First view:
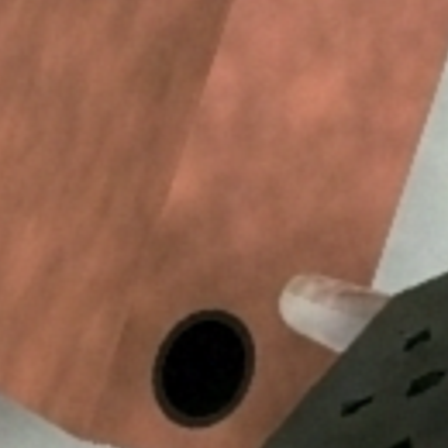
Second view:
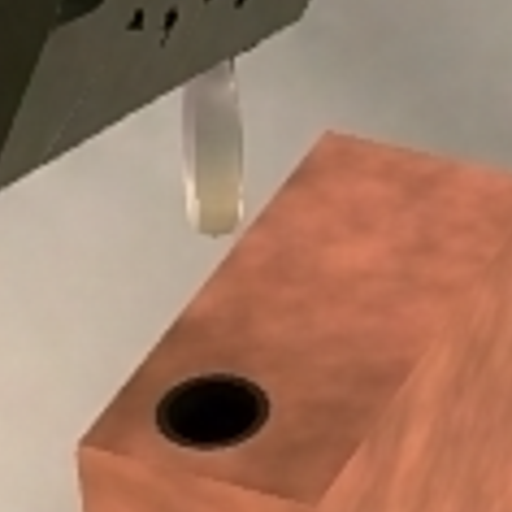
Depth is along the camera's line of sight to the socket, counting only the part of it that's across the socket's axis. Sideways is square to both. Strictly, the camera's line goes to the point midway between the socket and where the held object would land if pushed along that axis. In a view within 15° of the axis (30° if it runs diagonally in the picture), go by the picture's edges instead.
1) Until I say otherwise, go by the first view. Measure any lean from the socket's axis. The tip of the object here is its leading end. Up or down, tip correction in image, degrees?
Up 4.5°
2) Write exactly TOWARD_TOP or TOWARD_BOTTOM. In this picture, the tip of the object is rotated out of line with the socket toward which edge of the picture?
TOWARD_BOTTOM
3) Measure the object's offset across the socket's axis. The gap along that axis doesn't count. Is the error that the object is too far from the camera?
No
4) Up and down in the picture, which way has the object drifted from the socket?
Up
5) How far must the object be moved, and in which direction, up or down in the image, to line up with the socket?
6 mm down
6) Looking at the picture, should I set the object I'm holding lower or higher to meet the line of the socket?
lower
